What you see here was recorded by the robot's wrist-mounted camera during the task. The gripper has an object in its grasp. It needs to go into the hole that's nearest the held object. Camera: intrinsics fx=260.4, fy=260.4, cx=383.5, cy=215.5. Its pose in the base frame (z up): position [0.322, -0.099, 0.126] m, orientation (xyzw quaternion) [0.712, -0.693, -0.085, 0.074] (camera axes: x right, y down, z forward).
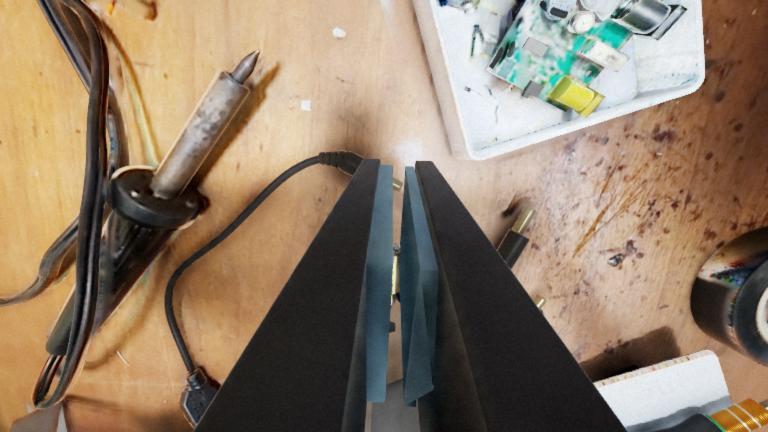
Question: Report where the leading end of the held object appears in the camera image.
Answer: [391, 306]
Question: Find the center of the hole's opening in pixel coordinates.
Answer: [384, 326]
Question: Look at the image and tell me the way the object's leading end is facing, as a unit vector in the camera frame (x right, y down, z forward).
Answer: [-0.01, 0.78, 0.63]
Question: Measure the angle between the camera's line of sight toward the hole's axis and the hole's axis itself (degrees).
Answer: 54.2
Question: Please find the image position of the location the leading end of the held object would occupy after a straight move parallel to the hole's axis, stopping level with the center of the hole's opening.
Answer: [390, 315]
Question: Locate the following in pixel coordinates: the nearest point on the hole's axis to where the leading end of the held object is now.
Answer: [385, 317]
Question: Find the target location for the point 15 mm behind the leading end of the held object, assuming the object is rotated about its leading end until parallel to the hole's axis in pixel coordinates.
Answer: [393, 265]
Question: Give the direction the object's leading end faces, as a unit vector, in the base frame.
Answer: [-0.90, 0.00, -0.44]
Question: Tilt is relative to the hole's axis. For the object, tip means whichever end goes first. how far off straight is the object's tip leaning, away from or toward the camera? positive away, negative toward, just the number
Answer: +25.9°
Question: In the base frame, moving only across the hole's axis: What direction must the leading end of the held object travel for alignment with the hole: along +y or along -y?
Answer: +y
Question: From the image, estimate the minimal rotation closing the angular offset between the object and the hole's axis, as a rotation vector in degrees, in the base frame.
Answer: [0, 26, -1]
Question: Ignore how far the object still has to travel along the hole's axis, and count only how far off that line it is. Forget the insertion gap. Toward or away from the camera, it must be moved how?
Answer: Toward the camera
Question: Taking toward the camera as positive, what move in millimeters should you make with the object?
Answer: 5.9 mm
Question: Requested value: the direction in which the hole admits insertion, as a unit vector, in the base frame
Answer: [-1.00, 0.02, 0.00]
